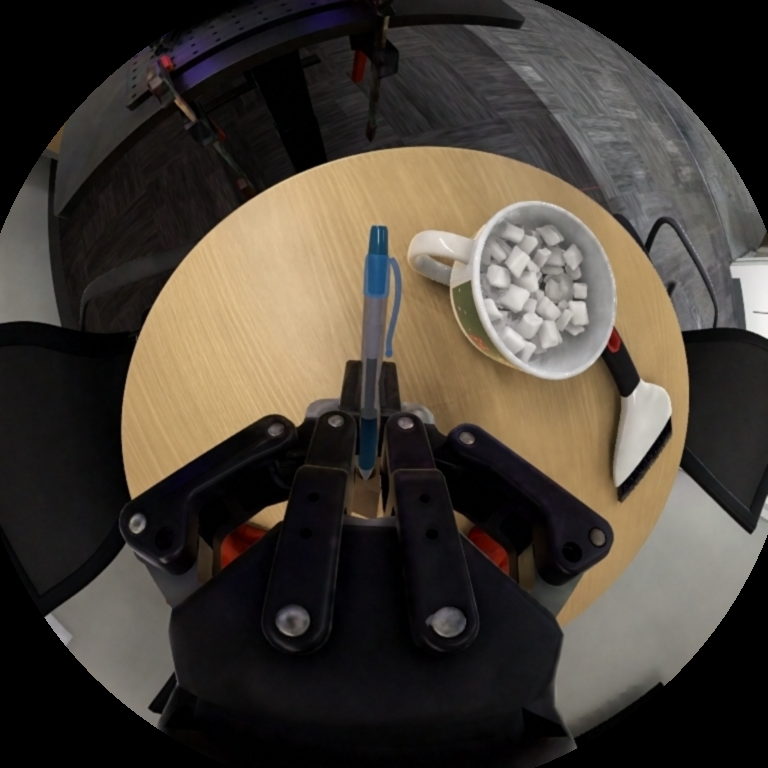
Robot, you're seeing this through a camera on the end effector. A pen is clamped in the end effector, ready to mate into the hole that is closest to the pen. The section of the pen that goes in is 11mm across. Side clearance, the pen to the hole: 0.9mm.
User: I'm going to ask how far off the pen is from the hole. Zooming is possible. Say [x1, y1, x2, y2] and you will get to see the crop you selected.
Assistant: [330, 420, 430, 520]
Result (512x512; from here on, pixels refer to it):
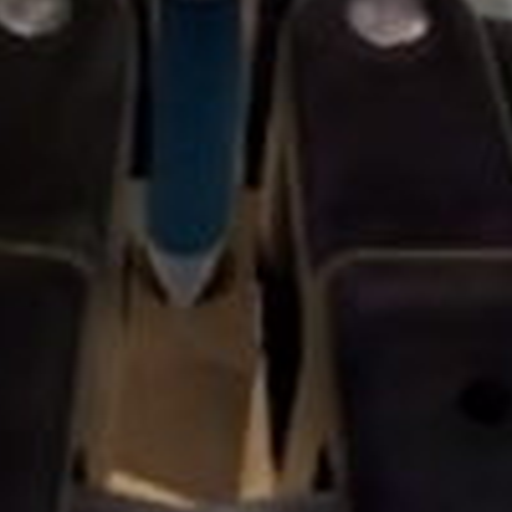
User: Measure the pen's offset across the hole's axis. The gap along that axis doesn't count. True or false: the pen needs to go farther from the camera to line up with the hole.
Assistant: True
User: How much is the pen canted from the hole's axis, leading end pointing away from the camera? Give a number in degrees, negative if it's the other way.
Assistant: 0
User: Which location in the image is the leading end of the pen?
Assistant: (182, 303)
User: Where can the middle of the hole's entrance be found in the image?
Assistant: (185, 264)
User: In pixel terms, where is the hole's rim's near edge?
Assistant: (183, 305)
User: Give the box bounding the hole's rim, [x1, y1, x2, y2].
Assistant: [133, 226, 237, 305]
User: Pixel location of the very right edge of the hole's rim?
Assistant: (237, 267)
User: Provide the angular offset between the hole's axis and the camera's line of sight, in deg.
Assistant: 39°
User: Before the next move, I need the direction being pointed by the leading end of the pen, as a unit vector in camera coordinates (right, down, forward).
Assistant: [-0.08, 0.83, 0.55]
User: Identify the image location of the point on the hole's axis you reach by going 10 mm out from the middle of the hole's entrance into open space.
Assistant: (188, 212)
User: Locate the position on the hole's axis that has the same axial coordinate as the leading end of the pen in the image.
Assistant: (185, 259)
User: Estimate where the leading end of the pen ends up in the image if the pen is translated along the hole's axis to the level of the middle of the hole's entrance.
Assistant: (181, 307)
